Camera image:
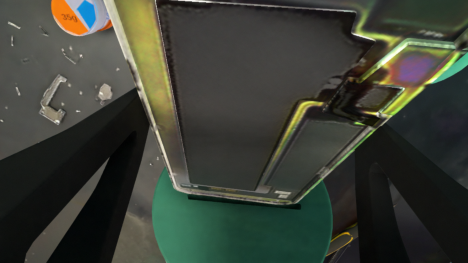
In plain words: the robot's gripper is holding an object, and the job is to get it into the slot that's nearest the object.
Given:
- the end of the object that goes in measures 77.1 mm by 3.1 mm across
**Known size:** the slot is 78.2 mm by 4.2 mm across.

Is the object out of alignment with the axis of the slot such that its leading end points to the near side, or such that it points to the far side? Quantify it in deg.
6 degrees to the far side

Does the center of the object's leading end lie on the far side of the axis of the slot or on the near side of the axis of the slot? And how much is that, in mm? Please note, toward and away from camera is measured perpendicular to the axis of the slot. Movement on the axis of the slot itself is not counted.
4.6 mm to the near side

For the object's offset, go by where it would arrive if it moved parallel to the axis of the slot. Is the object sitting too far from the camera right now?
No

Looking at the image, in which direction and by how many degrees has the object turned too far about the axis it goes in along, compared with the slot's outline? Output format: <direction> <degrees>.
clockwise 2

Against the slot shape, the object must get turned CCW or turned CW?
CCW

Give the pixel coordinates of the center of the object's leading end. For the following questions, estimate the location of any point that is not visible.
(233, 197)

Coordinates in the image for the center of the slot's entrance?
(244, 201)

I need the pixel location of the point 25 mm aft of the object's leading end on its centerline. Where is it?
(237, 186)

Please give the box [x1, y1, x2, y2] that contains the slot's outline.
[186, 193, 301, 209]

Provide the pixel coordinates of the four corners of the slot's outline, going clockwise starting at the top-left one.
(187, 193), (300, 203), (301, 209), (186, 199)

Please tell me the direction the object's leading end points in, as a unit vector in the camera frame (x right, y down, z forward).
[-0.09, 0.46, 0.88]

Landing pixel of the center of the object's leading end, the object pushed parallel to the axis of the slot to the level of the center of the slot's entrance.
(231, 203)
